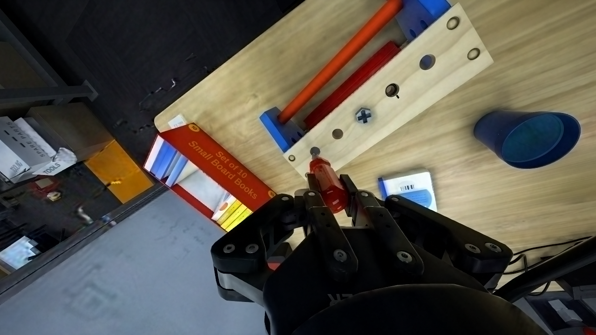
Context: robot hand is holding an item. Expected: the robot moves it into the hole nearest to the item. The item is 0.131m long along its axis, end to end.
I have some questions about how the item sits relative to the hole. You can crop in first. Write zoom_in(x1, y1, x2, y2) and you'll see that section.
zoom_in(250, 100, 350, 200)
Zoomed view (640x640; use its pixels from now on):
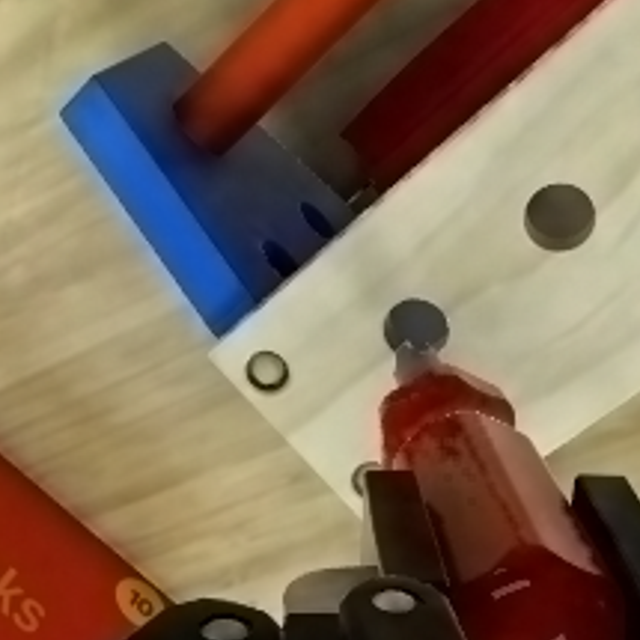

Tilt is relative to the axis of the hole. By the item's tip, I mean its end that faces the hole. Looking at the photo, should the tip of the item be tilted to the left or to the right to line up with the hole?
To the right.

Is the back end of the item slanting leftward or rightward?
It slants rightward.

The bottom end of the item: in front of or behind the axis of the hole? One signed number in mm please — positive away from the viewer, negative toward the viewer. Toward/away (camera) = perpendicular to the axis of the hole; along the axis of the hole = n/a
2.5

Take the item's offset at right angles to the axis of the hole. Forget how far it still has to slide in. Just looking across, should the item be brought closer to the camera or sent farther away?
closer

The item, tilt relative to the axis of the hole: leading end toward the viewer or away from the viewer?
away

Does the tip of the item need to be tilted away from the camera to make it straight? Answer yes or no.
no

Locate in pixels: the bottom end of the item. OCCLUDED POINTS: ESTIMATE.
(409, 349)

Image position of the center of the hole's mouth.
(416, 330)

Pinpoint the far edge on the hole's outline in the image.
(405, 358)

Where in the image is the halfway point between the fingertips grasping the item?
(489, 530)

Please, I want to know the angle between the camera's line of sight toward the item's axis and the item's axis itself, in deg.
17°

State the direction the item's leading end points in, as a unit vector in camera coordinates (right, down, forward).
[-0.03, -0.34, 0.94]

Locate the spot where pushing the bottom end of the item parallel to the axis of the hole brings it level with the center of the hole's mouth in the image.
(412, 339)
